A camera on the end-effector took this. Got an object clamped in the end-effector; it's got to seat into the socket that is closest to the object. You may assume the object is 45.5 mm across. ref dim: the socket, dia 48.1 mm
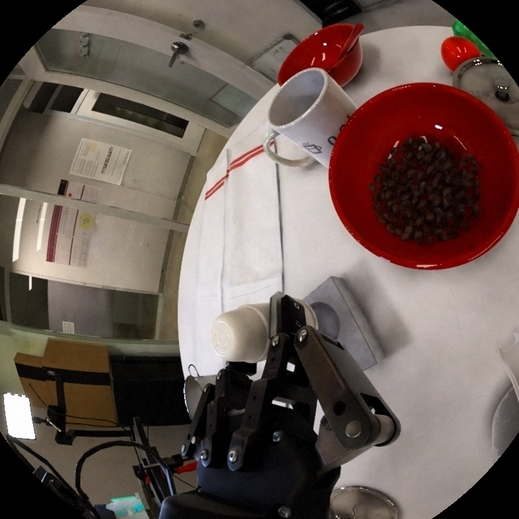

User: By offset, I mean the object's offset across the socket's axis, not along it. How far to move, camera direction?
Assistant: 5 mm away from the camera.
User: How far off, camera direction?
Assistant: 5 mm too close to the camera.
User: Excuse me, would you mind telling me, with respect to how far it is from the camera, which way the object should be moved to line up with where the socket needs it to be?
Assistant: Farther from the camera
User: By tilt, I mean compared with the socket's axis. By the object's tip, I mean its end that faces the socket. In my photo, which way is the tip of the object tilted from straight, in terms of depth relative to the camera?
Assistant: Away from the camera
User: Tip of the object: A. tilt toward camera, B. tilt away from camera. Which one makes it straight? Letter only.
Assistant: A
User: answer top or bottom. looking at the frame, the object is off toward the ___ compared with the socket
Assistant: top
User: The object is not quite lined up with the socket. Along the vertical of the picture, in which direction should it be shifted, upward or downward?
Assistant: Downward
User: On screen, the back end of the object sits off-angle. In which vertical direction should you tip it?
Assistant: Up
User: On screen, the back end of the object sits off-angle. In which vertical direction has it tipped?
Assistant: Down
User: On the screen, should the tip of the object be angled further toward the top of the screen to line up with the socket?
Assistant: No
